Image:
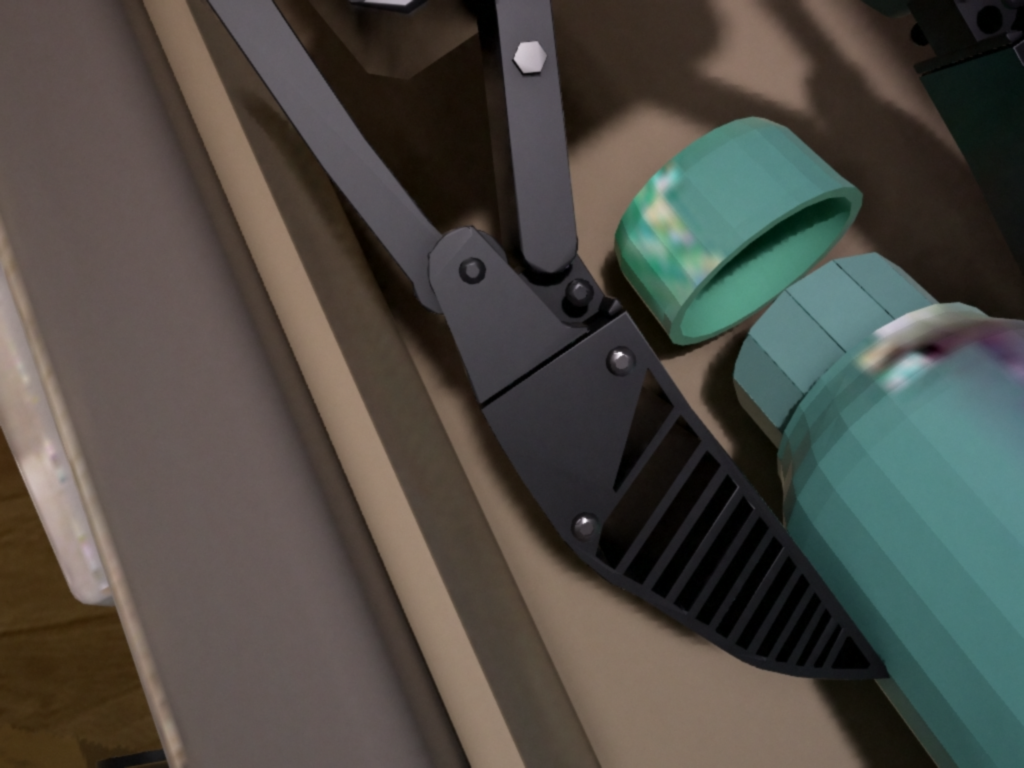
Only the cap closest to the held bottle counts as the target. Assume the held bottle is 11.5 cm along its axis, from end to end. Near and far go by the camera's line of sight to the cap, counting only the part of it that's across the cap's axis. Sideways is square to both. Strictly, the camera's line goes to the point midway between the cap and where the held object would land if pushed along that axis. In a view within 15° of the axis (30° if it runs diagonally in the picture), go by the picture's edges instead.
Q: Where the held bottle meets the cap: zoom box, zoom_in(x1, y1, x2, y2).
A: zoom_in(414, 120, 1024, 730)
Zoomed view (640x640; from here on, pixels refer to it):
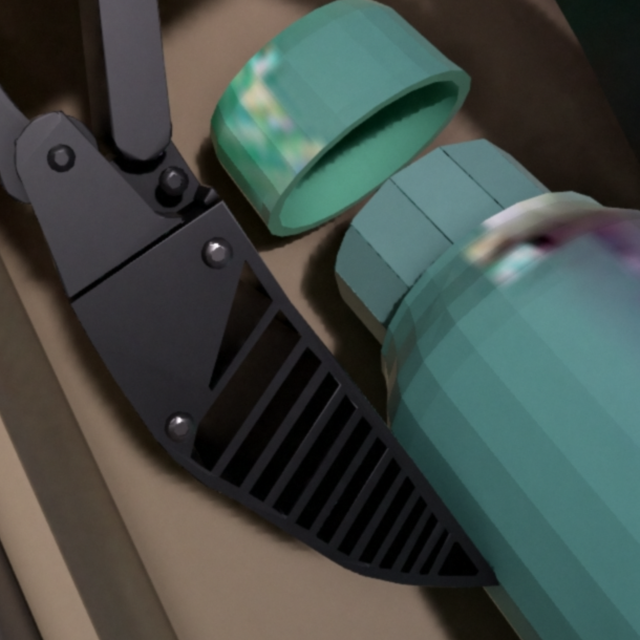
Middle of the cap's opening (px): x=369, y=157
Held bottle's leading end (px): x=424, y=227
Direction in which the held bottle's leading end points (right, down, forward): [-0.44, -0.65, 0.62]
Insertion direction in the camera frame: [-0.54, -0.78, 0.32]
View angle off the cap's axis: 74 deg
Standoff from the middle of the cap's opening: 14.9 mm
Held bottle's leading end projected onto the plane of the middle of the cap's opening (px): x=367, y=157

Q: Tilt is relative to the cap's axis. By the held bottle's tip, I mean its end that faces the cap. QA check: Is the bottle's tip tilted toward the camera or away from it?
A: The tip is tilted 19° away from the camera.

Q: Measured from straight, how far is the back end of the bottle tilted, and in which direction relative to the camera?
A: 19°, toward the camera
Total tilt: 20 deg
